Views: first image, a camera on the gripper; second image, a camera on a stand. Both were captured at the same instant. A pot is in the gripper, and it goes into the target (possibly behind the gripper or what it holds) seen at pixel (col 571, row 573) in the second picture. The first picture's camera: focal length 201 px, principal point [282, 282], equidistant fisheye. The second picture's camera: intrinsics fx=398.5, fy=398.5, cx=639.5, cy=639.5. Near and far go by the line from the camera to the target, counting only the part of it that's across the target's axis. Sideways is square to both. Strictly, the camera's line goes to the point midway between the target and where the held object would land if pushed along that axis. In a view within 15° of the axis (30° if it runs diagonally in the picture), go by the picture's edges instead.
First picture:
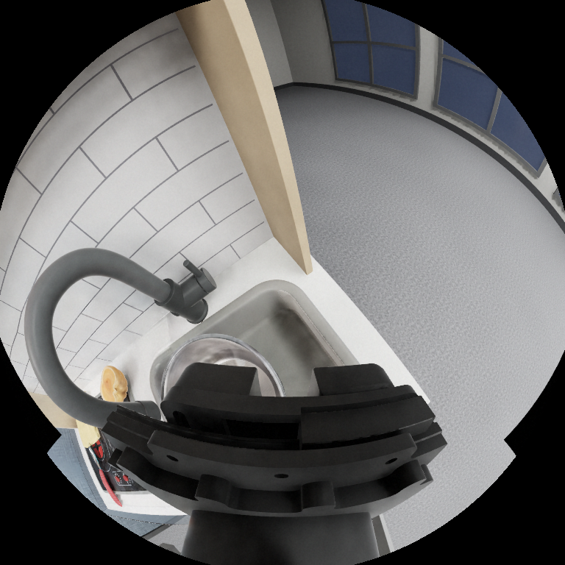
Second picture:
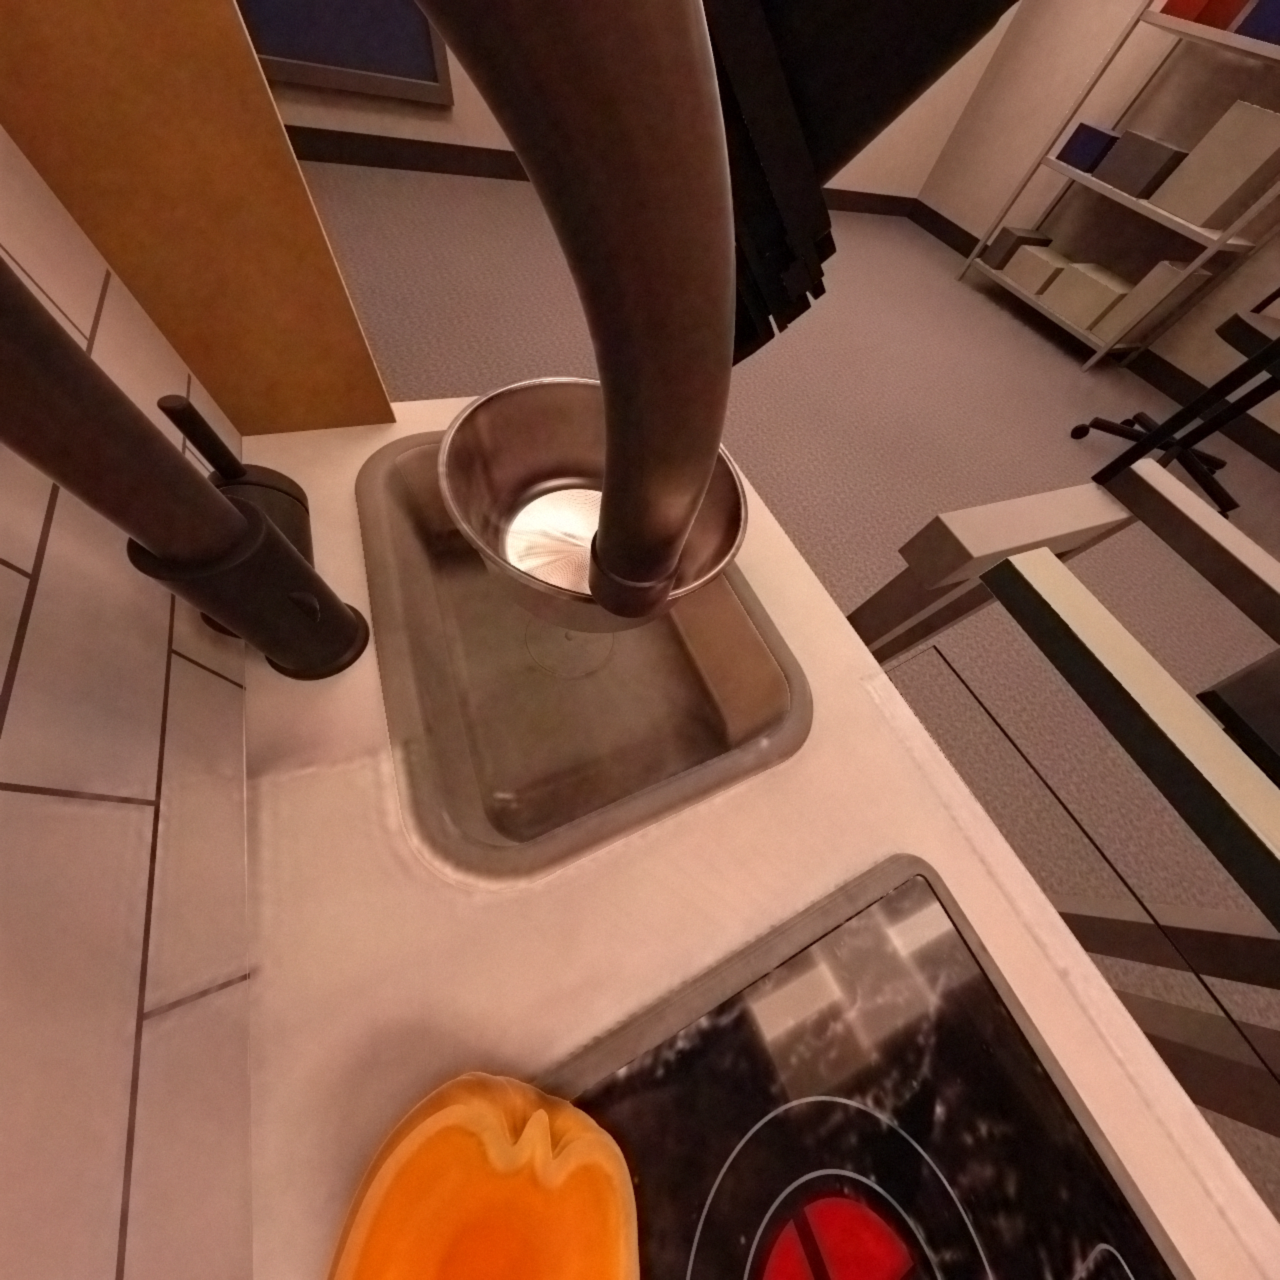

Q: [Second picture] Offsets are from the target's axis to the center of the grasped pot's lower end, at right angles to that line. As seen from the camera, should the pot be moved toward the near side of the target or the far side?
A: near

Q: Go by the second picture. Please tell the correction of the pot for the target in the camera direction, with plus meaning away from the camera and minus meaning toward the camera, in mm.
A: -8.5 mm

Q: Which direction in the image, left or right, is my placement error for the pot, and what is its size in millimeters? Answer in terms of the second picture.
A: Right, 9.0 mm

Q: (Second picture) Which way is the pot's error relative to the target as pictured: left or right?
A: Right

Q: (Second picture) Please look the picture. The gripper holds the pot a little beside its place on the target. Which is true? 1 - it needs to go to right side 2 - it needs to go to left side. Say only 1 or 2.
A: 2

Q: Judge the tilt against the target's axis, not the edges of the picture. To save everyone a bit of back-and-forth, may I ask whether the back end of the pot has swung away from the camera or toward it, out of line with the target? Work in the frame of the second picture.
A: Toward

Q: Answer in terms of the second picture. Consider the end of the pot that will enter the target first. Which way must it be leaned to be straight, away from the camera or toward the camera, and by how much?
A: Toward the camera, 2°

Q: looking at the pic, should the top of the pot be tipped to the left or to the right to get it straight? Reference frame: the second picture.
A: left

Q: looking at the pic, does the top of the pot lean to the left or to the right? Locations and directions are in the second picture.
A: right

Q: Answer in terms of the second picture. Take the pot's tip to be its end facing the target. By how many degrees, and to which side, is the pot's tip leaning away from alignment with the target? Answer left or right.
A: 4 degrees, left
